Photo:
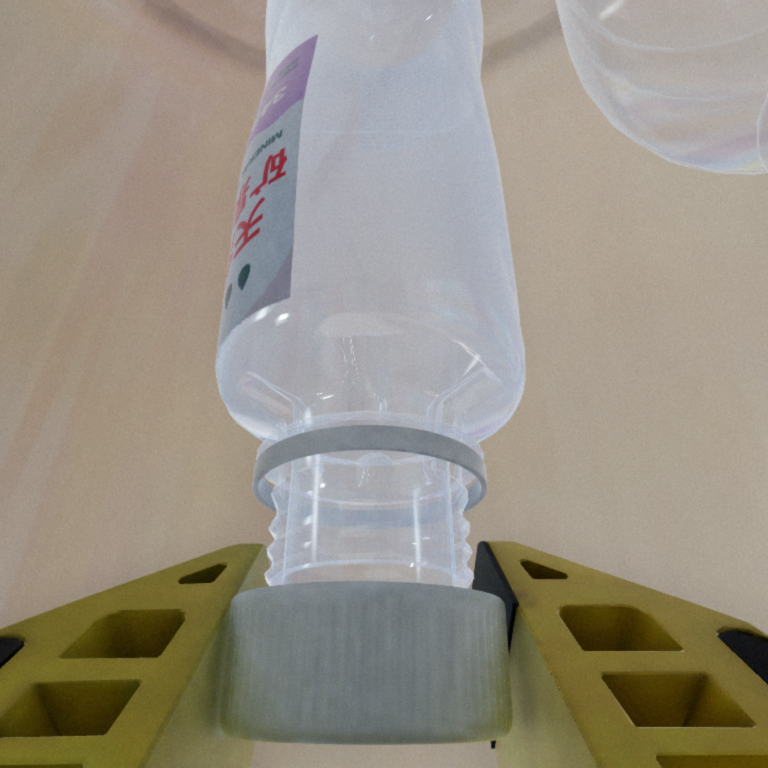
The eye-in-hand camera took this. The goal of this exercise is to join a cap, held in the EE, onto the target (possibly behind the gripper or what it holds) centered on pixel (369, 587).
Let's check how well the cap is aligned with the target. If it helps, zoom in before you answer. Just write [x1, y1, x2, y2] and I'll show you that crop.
[170, 348, 590, 768]
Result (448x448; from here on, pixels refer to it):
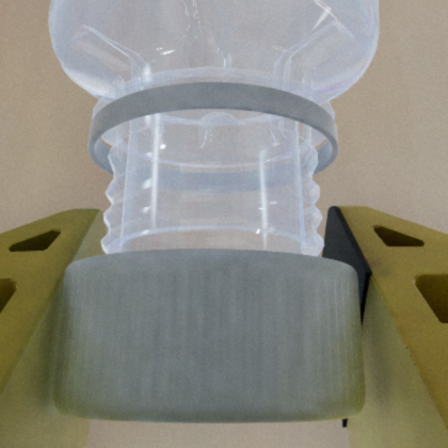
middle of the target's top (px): (212, 254)
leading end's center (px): (211, 273)
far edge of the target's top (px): (212, 275)
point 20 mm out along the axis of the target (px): (211, 438)
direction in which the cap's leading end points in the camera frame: [0.01, -0.88, 0.47]
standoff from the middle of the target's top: 3 mm
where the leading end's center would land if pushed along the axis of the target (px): (212, 249)
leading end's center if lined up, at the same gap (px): (212, 278)
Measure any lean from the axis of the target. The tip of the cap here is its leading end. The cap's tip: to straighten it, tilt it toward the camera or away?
Away, by 2.1°.
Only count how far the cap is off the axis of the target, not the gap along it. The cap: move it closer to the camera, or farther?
Farther
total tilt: 2.2 deg
